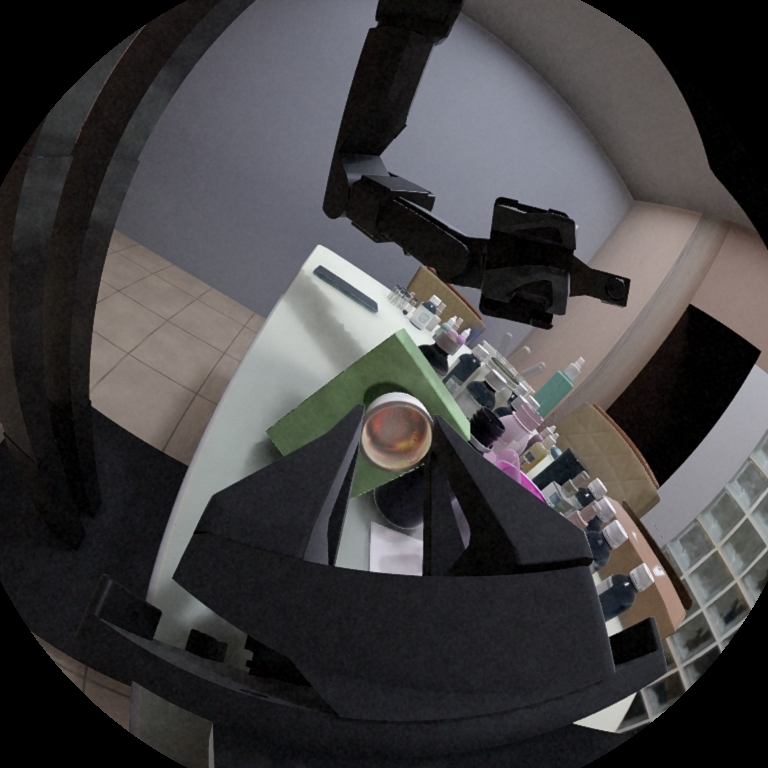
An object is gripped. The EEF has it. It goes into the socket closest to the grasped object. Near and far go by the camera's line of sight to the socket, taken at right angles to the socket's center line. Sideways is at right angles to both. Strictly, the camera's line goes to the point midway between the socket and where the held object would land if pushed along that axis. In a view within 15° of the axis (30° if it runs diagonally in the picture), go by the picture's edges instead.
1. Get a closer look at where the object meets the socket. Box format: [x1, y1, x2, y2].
[320, 300, 490, 470]
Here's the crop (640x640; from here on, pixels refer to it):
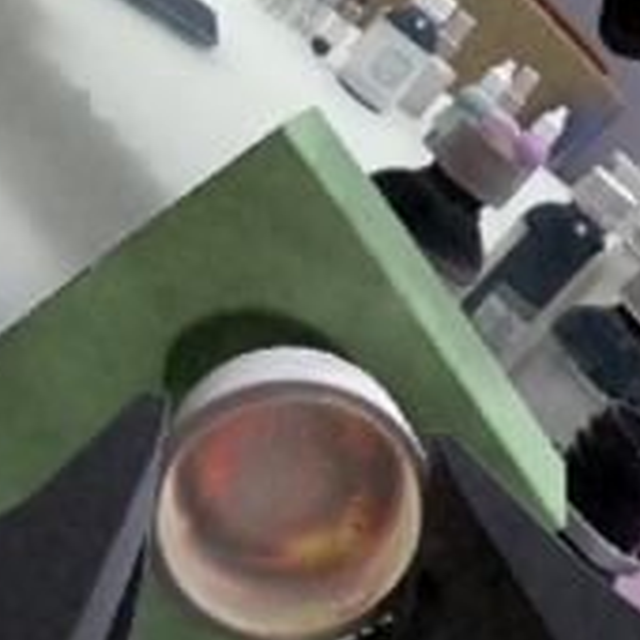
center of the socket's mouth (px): [254, 423]
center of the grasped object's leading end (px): [286, 466]
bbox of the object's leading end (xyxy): [162, 345, 409, 577]
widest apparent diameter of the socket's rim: 242 px
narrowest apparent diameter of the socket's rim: 217 px
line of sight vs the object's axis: 20°
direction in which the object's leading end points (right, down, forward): [0.02, -0.22, 0.98]
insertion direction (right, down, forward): [0.25, -0.28, 0.93]
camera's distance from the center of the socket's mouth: 14.3 cm
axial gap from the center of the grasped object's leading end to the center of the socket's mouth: 17 mm
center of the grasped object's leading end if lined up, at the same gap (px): [217, 479]
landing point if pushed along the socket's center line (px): [315, 410]
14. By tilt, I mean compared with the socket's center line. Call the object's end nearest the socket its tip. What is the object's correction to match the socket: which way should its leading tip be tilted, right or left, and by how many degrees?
Right, 10 degrees
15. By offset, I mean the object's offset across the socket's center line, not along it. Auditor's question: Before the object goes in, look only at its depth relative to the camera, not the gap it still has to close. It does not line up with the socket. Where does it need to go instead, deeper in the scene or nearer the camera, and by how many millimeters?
Deeper in the scene, 6 mm
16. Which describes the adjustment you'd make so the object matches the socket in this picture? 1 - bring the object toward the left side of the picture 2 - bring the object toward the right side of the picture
1
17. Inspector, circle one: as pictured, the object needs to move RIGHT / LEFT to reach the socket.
Left
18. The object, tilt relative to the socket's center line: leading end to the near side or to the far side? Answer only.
far side
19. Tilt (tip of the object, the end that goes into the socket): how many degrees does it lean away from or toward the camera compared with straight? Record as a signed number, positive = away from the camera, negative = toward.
10°
